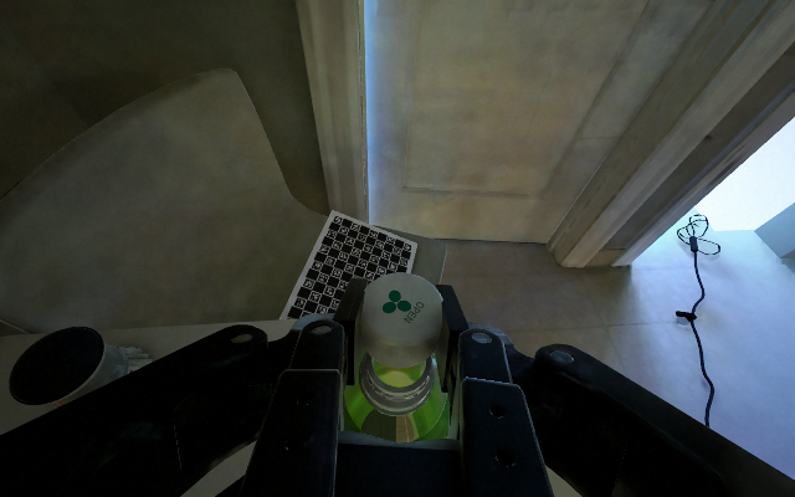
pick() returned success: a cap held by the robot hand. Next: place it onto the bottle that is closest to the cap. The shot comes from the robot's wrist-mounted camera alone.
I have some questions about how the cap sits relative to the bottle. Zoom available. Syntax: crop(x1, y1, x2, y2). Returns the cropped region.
crop(290, 230, 470, 410)
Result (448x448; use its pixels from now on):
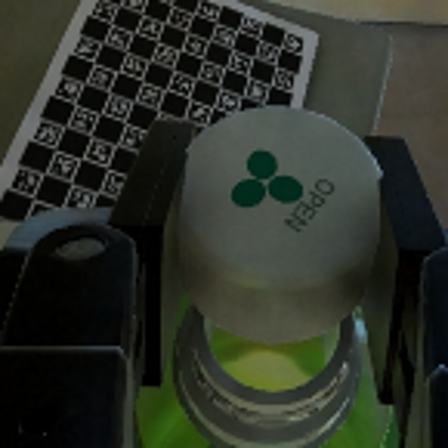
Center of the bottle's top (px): [273, 318]
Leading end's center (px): [274, 250]
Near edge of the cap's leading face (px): [259, 346]
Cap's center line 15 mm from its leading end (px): [279, 196]
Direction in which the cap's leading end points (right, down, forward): [-0.04, 0.68, 0.73]
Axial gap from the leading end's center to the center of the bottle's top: 6.1 mm
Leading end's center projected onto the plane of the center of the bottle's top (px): [272, 265]
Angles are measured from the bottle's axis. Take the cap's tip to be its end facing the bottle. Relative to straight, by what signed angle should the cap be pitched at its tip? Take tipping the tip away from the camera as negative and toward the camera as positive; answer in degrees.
-6°
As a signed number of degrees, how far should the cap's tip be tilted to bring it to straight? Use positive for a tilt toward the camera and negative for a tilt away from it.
-6°
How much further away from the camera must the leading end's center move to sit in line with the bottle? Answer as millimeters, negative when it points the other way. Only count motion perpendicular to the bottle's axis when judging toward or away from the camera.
-8.3
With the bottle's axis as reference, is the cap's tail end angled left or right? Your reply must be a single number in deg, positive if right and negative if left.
-1
